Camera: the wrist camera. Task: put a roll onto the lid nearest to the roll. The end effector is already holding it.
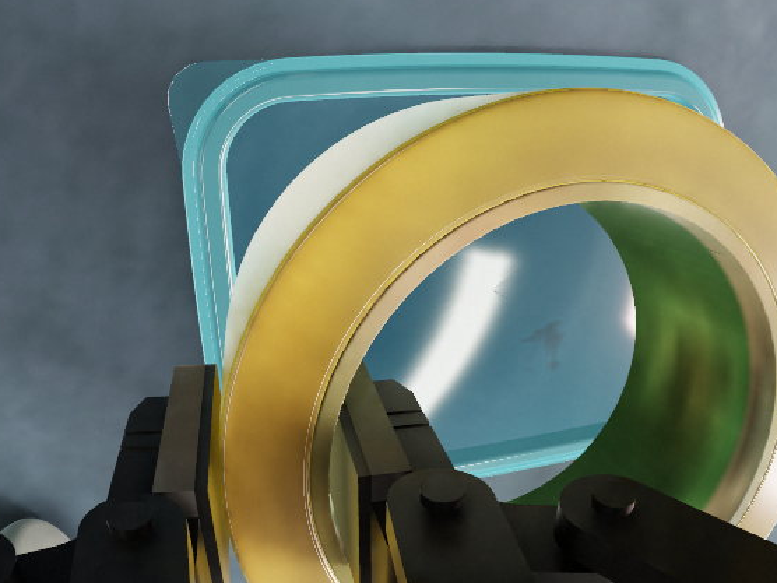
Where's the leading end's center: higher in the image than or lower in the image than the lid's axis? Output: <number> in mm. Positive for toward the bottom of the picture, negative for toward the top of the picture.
3.9

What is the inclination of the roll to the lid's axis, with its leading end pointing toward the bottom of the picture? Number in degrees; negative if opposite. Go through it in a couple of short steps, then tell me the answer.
Leading end at [480, 355]
30 mm back along its center line: [538, 412]
If it were straight, that would be at [538, 426]
The difference has a component of 13.9 px toward the top of the picture
At about 5.0 px/mm, that's 13.9 / 5.0 = 2.8 mm
Its tail end leans asin(2.8 / 30) = 5° that way, so its leading end points toward the bottom of the picture
=> 5

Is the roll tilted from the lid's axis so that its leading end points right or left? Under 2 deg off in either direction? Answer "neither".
neither

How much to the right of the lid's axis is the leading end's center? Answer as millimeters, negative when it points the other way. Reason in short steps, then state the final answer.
Leading end at [480, 355], lid at [496, 293]
Gap along the axis ≈ 25.8 mm
Pushed straight on, it lands at [444, 312]
Its miss has a component of 51.4 px left
Scale that way ≈ 3.82 px/mm
Offset = 51.4 / 3.82 = 13.5 mm
=> -13.5

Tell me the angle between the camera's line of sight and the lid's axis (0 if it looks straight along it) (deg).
30

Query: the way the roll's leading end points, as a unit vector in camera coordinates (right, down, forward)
[-0.20, -0.23, 0.95]

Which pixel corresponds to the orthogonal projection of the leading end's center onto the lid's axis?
[539, 332]
